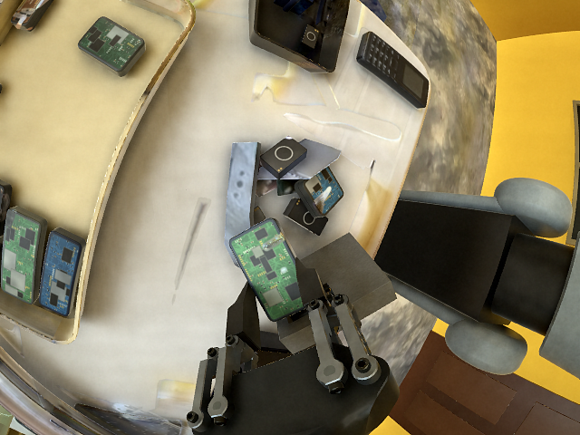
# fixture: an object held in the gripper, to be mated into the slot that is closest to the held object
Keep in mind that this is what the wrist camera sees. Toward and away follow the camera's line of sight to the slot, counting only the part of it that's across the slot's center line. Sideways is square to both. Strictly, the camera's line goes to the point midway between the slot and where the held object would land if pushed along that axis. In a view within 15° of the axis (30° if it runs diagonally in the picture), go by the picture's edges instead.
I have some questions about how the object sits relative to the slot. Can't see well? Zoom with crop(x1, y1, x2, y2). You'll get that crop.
crop(200, 180, 380, 360)
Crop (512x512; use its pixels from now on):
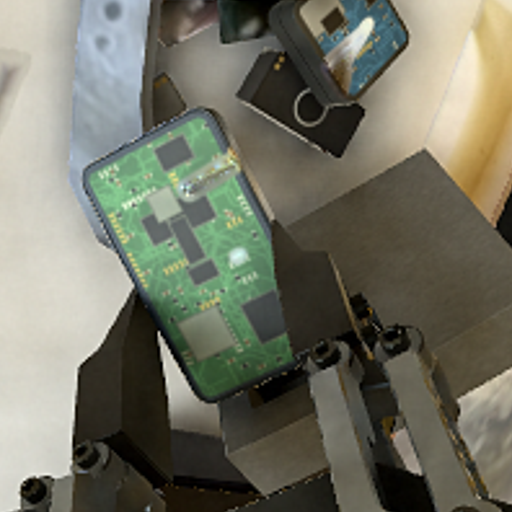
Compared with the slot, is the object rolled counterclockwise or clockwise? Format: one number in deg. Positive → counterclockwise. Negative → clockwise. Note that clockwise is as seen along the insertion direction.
-2
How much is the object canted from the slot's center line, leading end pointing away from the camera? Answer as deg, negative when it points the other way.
-26
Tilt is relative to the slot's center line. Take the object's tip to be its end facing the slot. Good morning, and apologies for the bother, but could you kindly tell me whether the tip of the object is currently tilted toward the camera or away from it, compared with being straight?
Toward
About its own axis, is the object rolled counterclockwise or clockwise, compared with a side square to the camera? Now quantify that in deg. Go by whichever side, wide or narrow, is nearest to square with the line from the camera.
Clockwise, 13°
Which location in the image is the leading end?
(271, 373)
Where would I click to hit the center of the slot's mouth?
(313, 356)
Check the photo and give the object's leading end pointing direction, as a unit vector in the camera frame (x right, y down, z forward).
[0.46, 0.88, -0.06]
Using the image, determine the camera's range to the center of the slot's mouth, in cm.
20.8 cm
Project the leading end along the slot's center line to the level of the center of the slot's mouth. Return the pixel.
(277, 381)
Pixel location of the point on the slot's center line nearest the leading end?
(306, 348)
